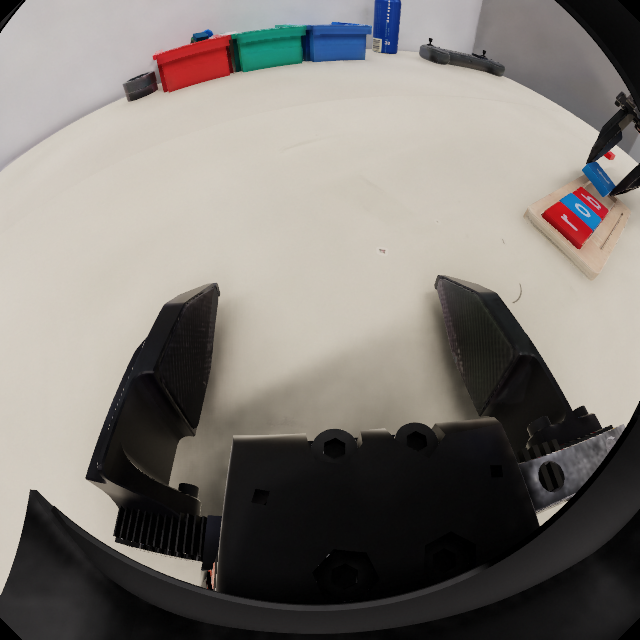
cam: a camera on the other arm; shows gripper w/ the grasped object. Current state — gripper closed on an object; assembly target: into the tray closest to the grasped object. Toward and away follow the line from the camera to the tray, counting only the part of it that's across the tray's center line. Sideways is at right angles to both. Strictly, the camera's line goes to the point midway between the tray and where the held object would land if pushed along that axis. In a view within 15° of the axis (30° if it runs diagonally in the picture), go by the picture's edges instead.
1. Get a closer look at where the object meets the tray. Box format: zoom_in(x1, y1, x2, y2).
zoom_in(530, 140, 630, 240)
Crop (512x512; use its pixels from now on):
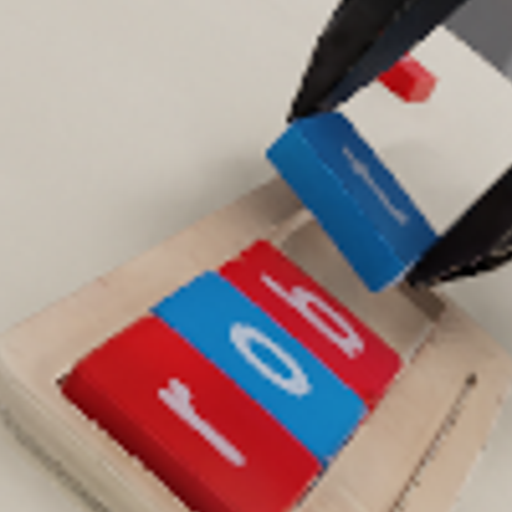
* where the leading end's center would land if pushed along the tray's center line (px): x=324, y=245
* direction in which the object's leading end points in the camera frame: [-0.06, 0.31, 0.95]

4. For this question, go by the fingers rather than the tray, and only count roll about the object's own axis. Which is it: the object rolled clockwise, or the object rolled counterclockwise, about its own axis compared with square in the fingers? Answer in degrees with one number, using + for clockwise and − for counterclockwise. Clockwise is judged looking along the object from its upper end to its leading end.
-4

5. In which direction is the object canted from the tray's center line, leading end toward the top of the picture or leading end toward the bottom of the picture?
up

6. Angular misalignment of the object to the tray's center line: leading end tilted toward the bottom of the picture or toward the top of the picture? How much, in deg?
up, 13°
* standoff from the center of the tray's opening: 7.8 mm
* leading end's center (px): x=342, y=213

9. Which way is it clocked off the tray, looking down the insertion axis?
Clockwise

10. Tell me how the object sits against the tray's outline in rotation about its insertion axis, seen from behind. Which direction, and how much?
Clockwise, 5 degrees

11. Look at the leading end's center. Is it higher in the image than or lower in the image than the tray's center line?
higher
